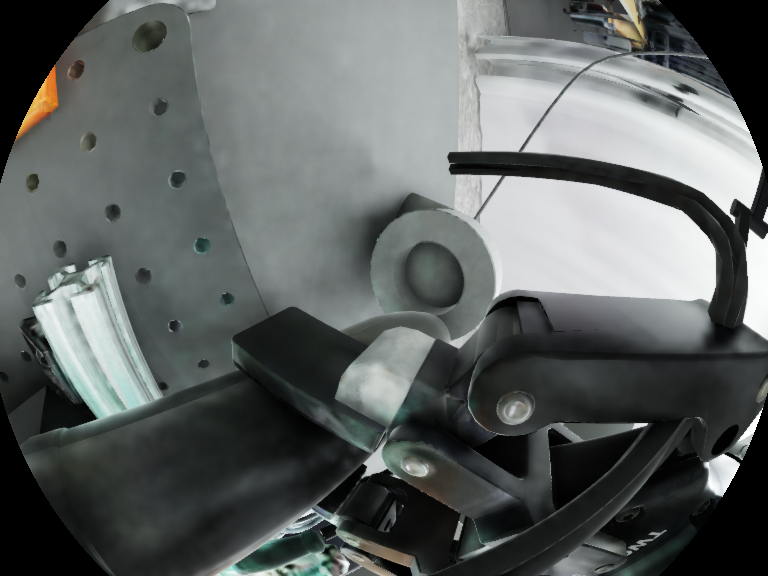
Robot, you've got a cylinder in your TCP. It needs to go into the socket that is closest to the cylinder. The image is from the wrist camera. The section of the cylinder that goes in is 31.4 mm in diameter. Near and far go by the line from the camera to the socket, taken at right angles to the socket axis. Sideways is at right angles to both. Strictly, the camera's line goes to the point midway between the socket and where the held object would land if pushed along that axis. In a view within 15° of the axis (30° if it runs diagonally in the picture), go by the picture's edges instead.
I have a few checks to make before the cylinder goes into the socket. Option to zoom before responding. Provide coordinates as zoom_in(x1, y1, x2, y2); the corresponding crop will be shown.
zoom_in(160, 170, 510, 520)
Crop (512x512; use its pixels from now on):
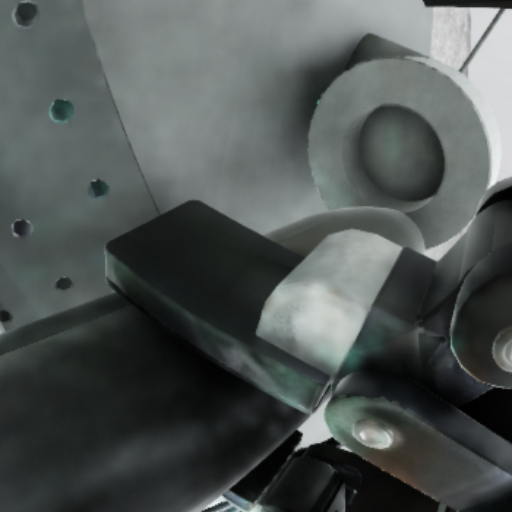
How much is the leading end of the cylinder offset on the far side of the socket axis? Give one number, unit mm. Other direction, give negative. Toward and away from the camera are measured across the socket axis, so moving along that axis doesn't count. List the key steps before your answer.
Leading end at (391, 244), socket at (390, 159)
Gap along the axis ≈ 6.0 mm
Pushed straight in, it lands at (398, 237)
Its miss has a component of 42.5 px to the far side
Scale that way ≈ 2.57 px/mm
Offset = 42.5 / 2.57 = 16.5 mm
Final answer: 16.5
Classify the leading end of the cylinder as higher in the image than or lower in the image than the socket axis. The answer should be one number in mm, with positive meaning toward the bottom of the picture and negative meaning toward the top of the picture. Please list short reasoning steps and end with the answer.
Leading end at (391, 244), socket at (390, 159)
Gap along the axis ≈ 6.0 mm
Pushed straight in, it lands at (398, 237)
Its miss has a component of 65.0 px toward the bottom of the picture
Scale that way ≈ 2.98 px/mm
Offset = 65.0 / 2.98 = 21.8 mm
Final answer: 21.8
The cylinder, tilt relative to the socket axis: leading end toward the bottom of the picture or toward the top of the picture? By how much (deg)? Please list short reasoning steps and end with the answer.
Leading end at (391, 244)
50 mm back along its center line: (299, 308)
If it were straight, that would be at (304, 327)
The difference has a component of 18.1 px toward the top of the picture
At about 4.17 px/mm, that's 18.1 / 4.17 = 4.3 mm
Its tail end leans asin(4.3 / 50) = 5° that way, so its leading end points toward the bottom of the picture
Final answer: Down, 5°
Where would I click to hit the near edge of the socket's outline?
(430, 123)
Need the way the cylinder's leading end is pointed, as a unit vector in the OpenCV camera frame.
[0.55, -0.16, 0.82]
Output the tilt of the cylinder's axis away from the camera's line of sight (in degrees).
32°
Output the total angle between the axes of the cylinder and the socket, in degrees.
6°
